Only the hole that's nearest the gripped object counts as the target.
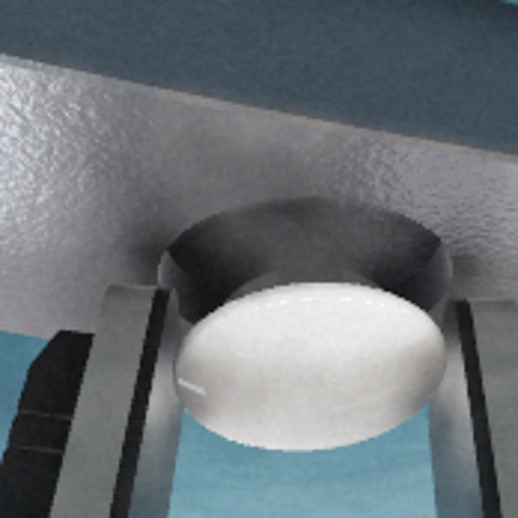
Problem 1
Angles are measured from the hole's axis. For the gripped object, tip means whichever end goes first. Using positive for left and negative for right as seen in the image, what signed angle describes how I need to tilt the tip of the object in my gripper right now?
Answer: -3°
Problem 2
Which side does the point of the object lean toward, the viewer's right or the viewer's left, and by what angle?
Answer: The viewer's left, 3°
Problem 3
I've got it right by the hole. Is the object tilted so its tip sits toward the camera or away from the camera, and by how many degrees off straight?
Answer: Tip away from the camera, 11°
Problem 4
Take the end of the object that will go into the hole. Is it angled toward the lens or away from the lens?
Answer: Away from the lens
